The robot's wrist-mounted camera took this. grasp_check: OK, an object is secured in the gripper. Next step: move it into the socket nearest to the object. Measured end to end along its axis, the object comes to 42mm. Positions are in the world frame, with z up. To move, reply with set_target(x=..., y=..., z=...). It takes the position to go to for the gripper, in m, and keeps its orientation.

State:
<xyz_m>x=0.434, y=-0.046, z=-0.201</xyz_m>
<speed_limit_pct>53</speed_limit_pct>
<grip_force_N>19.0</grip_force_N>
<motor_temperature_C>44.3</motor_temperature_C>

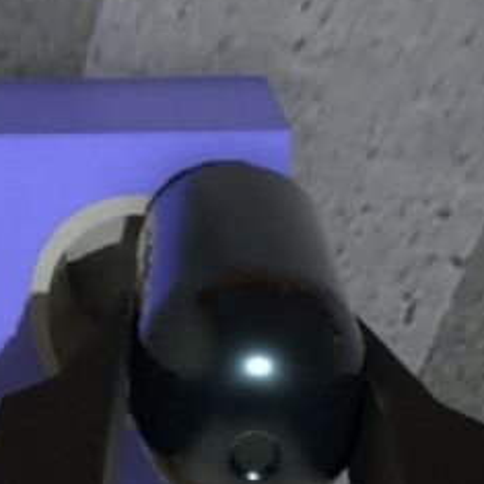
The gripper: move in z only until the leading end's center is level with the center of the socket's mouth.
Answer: set_target(x=0.434, y=-0.046, z=-0.207)
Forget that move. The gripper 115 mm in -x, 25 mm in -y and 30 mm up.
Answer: set_target(x=0.319, y=-0.071, z=-0.171)
